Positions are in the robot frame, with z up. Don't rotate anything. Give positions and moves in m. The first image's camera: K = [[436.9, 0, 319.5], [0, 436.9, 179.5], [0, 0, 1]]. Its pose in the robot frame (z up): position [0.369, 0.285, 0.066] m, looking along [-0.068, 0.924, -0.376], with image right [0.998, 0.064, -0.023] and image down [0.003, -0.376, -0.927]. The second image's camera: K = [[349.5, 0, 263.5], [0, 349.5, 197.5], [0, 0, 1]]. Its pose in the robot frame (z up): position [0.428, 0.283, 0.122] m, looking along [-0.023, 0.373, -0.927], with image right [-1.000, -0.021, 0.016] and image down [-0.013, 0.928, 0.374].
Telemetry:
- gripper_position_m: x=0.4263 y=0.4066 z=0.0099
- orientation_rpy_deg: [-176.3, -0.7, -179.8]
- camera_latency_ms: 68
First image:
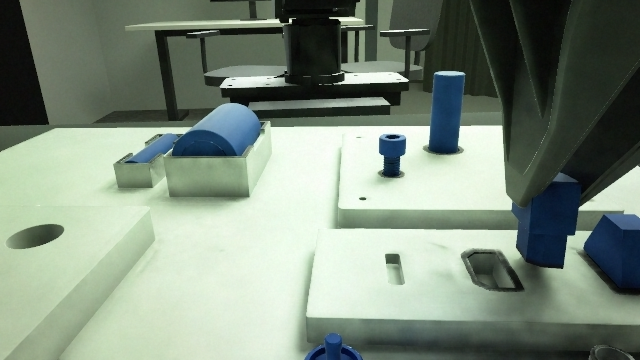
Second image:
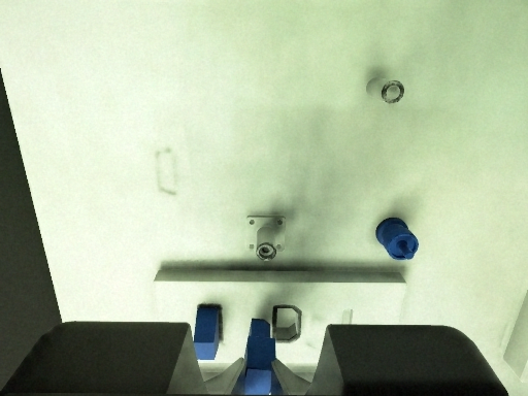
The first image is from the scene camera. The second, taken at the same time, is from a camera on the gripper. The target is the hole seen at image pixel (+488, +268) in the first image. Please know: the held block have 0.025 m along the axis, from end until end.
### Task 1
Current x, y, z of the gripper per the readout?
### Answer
x=0.4263 y=0.4066 z=0.0099
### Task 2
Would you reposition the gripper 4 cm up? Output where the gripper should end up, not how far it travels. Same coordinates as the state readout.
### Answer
x=0.4263 y=0.4066 z=0.0499
